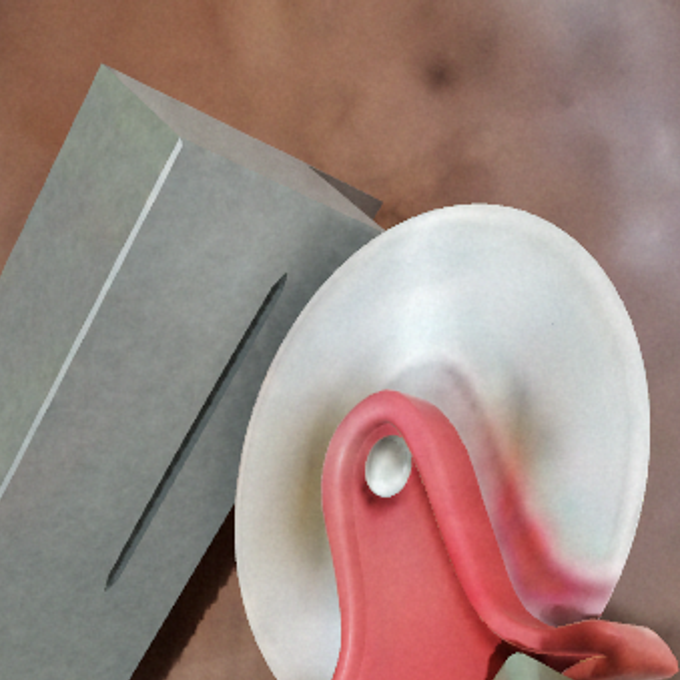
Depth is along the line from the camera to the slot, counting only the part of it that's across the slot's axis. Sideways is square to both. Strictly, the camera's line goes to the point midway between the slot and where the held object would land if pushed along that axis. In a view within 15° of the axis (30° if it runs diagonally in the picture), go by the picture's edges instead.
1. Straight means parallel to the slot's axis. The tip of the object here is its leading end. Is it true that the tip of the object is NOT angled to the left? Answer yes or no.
yes
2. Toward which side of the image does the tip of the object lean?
Right
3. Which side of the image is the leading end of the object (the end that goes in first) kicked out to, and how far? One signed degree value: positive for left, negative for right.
-3°
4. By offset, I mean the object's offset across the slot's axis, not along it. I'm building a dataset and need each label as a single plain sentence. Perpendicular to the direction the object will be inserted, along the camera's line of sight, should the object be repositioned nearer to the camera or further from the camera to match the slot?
It should be repositioned further from the camera.
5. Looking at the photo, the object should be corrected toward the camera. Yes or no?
No
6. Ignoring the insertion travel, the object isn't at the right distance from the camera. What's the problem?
It's too close to the camera.
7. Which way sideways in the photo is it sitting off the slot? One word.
right
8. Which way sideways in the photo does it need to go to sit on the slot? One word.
left
